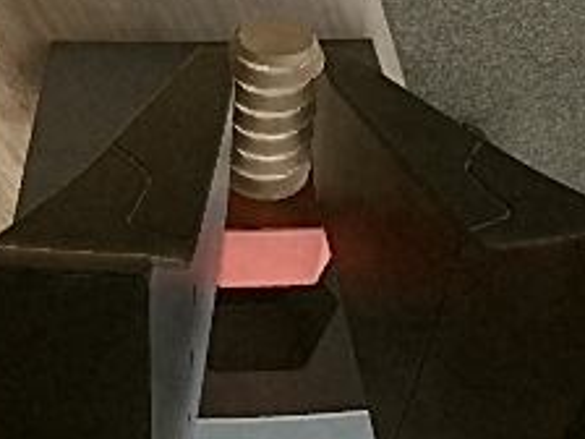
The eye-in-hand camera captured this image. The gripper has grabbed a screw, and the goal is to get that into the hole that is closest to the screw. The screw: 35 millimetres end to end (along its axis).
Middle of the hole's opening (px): (253, 305)
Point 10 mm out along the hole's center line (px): (257, 274)
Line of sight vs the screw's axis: 44°
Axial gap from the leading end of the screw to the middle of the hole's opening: 2.56 cm
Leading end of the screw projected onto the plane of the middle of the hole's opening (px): (249, 315)
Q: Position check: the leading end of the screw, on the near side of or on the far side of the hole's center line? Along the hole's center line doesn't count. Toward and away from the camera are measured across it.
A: Near side
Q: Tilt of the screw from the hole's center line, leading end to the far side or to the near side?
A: Near side
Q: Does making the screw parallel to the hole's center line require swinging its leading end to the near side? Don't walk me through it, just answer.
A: No
